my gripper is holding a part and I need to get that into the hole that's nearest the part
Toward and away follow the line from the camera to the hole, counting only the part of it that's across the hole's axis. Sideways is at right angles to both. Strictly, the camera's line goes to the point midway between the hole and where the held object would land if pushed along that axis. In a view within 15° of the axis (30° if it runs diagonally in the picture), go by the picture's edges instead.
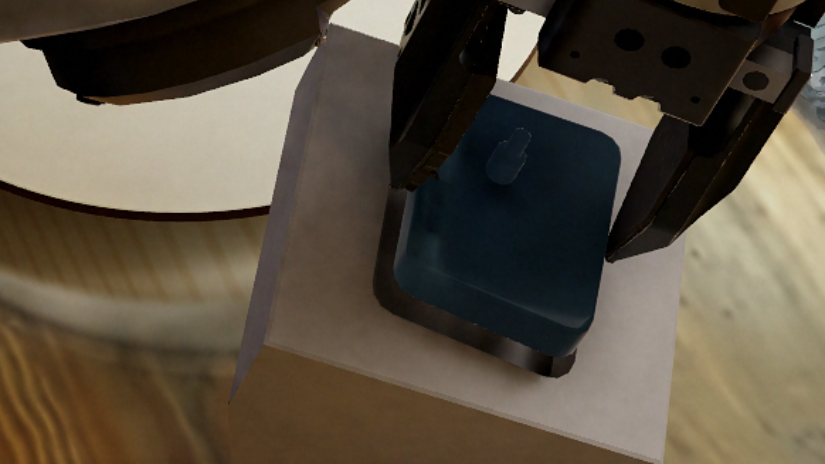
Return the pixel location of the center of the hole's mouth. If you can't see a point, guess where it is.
(491, 237)
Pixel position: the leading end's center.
(501, 231)
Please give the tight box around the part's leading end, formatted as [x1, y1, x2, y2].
[385, 100, 608, 366]
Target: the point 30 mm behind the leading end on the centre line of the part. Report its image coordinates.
(549, 154)
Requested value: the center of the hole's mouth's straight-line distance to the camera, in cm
65.0 cm
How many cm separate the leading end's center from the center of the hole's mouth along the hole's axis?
0.79 cm
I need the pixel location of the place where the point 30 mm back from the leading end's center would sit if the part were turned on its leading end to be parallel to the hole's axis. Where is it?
(548, 160)
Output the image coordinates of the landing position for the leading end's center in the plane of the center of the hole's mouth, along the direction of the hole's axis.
(489, 249)
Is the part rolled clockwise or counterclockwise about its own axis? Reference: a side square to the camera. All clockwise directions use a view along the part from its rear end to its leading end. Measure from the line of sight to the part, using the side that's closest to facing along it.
Counterclockwise
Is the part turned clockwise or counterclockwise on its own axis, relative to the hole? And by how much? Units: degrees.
Clockwise, 1 degree
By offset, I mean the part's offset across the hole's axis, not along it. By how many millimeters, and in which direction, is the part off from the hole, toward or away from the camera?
3.2 mm toward the camera
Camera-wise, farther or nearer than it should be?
Nearer
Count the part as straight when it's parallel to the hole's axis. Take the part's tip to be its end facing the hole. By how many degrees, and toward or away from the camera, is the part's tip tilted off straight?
3 degrees, toward the camera.
